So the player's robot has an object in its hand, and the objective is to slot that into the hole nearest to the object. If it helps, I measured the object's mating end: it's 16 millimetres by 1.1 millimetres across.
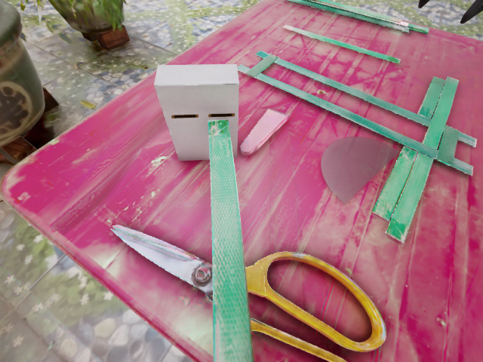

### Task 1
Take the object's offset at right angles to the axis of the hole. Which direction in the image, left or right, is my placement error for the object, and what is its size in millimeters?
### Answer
Left, 3.0 mm
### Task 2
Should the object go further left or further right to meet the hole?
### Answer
right
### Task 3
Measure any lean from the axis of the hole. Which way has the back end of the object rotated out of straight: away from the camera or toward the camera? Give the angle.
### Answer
Toward the camera, 4°
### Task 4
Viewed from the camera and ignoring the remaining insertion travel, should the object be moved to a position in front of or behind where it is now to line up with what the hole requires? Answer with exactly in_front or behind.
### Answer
behind
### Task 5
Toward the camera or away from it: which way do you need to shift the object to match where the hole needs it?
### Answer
Away
